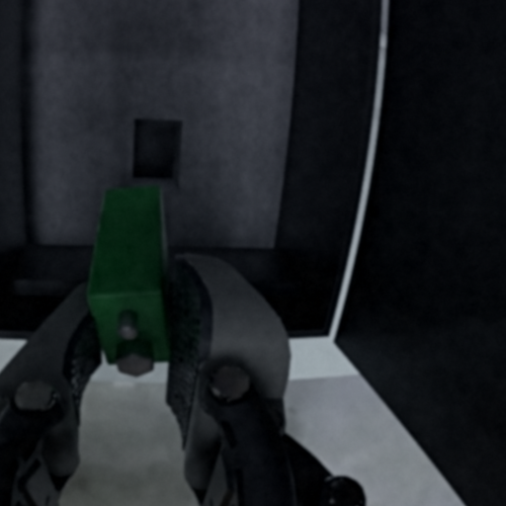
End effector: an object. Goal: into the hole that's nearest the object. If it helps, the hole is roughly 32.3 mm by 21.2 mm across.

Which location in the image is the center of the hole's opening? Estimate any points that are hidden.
(156, 155)
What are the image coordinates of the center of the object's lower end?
(137, 222)
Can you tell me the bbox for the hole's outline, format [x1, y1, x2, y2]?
[131, 118, 182, 191]
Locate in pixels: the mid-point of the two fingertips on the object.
(136, 289)
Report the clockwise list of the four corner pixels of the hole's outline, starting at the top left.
(133, 118), (182, 120), (178, 191), (131, 189)
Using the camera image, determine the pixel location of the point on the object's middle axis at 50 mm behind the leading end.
(132, 333)
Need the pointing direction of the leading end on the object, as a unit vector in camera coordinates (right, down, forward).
[0.00, -0.64, 0.77]
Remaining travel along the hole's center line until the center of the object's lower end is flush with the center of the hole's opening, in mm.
Hard to tell when looking along the axis: probably 41 to 61 mm. A look from the side would help.
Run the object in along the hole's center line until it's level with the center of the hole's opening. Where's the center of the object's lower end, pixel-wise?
(133, 190)
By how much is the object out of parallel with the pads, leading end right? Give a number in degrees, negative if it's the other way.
0
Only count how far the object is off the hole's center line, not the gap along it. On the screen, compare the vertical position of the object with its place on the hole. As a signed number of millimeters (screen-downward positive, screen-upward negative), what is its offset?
+15.8 mm
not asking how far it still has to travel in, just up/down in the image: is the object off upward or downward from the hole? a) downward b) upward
a
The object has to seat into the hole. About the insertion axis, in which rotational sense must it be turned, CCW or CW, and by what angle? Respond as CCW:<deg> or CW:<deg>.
CW:9
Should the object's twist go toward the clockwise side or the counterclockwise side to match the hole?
clockwise
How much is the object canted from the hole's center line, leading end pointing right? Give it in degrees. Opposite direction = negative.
4
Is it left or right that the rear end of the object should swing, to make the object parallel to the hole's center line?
Right
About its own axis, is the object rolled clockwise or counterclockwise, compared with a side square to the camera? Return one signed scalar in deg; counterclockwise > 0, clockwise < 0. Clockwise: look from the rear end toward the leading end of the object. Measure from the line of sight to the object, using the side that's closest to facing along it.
9
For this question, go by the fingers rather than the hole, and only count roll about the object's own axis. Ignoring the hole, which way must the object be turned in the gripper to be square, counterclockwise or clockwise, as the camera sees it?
It must be turned clockwise in the gripper.
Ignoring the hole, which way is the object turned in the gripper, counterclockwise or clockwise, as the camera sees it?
It's turned counterclockwise in the gripper.
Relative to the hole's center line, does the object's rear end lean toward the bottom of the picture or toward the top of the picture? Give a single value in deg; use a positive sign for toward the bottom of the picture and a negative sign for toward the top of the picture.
17
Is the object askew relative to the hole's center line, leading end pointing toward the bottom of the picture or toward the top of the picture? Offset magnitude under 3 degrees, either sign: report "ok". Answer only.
Up
